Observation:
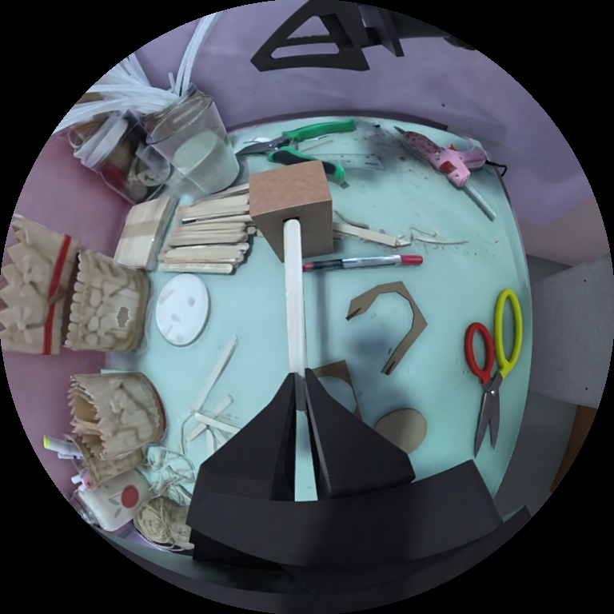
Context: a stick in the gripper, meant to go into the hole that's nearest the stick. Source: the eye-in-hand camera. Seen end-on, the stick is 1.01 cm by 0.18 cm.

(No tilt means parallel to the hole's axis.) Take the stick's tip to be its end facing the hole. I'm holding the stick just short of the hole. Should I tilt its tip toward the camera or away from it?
Away from the camera.
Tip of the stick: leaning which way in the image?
Right
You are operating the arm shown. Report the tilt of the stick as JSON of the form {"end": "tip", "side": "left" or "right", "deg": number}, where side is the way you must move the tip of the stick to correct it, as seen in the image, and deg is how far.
{"end": "tip", "side": "left", "deg": 5.4}
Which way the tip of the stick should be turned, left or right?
It should be turned to the left.
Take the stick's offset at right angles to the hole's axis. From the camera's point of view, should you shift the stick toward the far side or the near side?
The far side
